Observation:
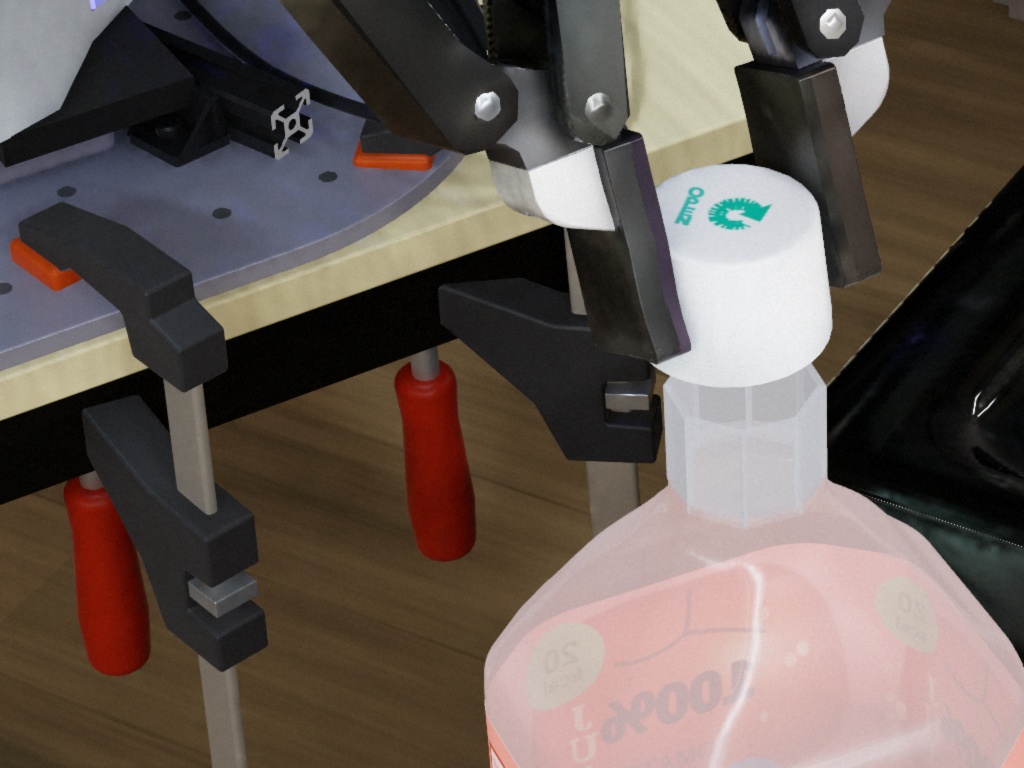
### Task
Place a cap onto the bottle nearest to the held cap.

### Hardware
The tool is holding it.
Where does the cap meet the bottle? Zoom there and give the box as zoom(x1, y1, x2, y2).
zoom(520, 100, 960, 540)
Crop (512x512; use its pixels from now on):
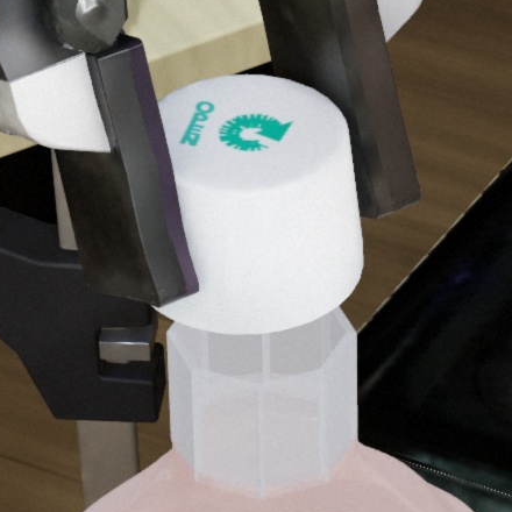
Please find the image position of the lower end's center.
(247, 265)
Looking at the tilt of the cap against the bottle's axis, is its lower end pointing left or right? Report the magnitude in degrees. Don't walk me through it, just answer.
0°
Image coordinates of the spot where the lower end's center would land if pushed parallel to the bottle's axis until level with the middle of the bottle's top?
(250, 362)
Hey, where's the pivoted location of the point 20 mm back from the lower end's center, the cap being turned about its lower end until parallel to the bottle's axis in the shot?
(244, 149)
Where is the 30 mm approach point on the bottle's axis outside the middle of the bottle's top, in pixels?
(256, 162)
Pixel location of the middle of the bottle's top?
(261, 332)
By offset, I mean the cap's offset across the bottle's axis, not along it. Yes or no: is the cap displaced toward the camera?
Yes
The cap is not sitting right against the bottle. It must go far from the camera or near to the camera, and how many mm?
Far from the camera, by 7.1 mm.
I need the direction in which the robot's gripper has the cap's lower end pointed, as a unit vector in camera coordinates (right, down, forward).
[0.06, 0.79, 0.61]
